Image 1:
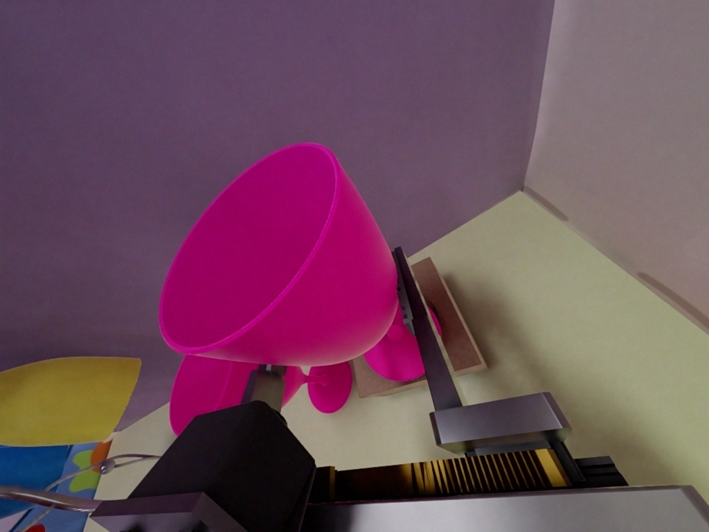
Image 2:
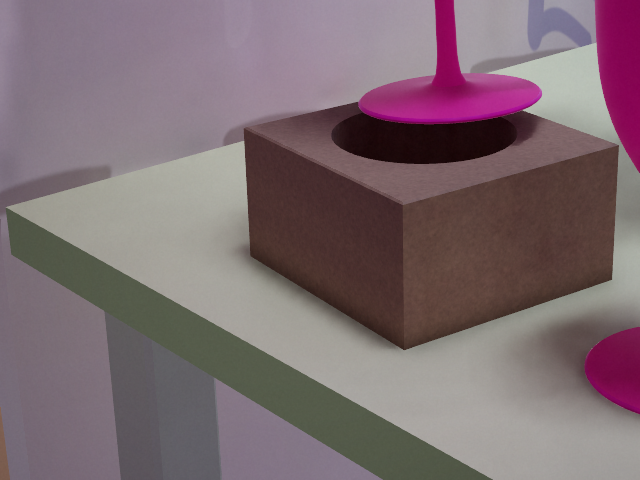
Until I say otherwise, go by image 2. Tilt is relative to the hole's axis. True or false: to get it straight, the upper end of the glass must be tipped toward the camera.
True
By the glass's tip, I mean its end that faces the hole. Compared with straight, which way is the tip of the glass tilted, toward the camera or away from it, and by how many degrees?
Toward the camera, 2.9°
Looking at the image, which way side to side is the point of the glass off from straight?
Right
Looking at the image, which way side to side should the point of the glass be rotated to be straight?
Left
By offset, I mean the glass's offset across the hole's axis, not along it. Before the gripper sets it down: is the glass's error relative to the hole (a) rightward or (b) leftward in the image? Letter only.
a
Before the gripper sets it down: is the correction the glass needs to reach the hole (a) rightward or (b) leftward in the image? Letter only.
b
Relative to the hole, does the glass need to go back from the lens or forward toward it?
Forward toward the lens, 7 mm.
